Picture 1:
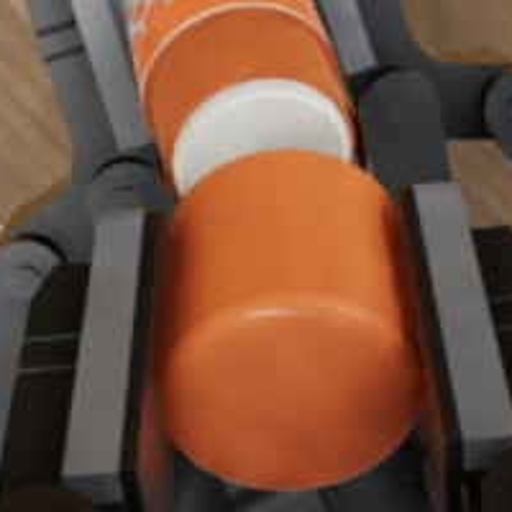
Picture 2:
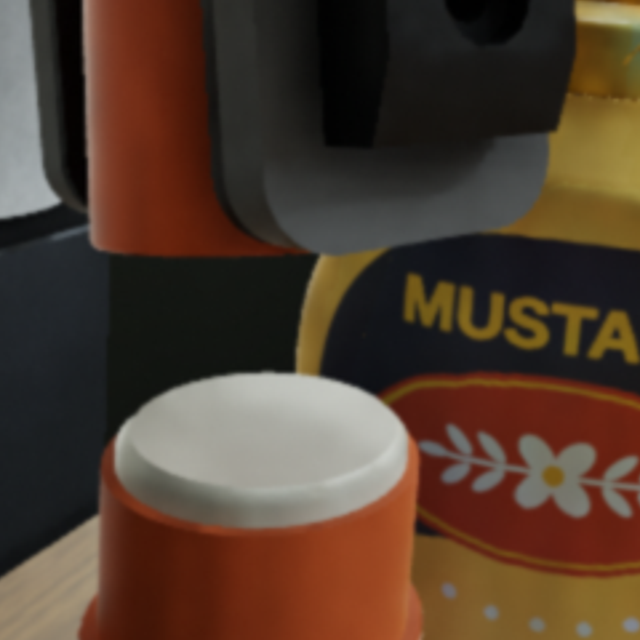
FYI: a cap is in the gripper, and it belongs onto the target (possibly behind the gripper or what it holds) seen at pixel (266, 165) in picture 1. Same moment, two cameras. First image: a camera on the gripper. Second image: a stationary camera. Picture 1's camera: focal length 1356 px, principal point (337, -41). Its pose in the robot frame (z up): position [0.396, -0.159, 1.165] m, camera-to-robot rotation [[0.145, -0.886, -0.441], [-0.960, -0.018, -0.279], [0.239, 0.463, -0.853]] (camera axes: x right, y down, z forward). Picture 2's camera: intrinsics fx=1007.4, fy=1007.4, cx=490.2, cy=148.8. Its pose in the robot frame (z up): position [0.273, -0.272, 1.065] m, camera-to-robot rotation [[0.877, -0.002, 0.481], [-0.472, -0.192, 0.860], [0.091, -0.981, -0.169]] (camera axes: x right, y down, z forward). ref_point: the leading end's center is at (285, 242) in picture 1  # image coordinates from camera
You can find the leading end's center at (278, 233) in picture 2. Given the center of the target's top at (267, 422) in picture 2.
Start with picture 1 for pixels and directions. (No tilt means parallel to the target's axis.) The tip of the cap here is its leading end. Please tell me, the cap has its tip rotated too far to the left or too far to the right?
Too far to the right.
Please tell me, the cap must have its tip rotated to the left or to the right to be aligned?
To the left.
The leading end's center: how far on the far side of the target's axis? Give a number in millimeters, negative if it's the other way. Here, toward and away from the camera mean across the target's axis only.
-0.6
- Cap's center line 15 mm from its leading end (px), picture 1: (289, 336)
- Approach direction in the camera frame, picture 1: [-0.24, -0.46, 0.85]
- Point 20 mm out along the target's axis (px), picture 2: (281, 178)
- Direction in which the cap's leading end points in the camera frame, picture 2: [0.02, 1.00, 0.03]
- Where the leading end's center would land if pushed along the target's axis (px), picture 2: (268, 418)
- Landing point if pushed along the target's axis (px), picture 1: (260, 164)
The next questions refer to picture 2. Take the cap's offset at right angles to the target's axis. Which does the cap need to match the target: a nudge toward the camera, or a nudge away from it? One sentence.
It needs a nudge toward the camera.
